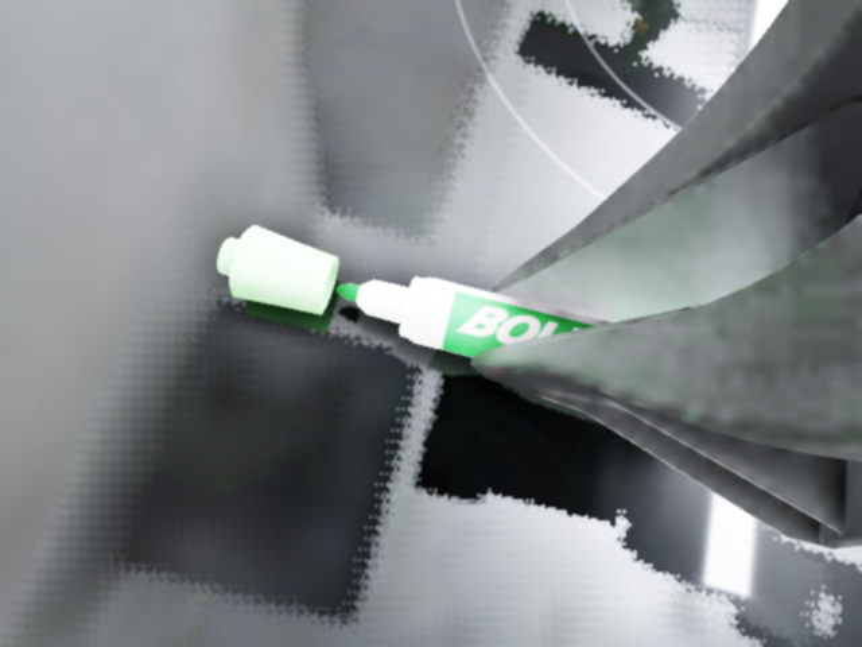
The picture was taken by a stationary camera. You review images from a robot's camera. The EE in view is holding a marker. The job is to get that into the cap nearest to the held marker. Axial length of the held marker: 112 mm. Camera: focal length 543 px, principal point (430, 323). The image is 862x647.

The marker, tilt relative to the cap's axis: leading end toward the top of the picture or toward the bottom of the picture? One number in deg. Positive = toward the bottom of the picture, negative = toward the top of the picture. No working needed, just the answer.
2
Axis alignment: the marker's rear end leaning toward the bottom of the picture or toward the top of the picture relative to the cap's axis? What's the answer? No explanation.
up
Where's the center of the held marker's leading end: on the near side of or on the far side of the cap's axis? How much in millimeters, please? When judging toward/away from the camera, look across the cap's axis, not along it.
Can't tell exactly from this view: probably between 6 mm to the near side and 5 mm to the far side. I'd look again from closer, or from another side.
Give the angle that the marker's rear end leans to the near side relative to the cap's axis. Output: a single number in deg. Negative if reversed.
7
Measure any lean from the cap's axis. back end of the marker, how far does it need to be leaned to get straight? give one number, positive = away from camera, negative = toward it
+7°
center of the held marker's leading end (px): (337, 288)
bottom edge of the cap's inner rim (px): (321, 312)
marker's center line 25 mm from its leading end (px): (429, 312)
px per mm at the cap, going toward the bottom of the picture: 3.8
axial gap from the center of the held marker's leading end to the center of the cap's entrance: 2 mm
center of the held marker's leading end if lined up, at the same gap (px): (337, 288)
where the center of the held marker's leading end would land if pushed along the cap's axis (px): (329, 286)
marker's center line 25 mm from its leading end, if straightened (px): (429, 315)
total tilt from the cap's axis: 8°
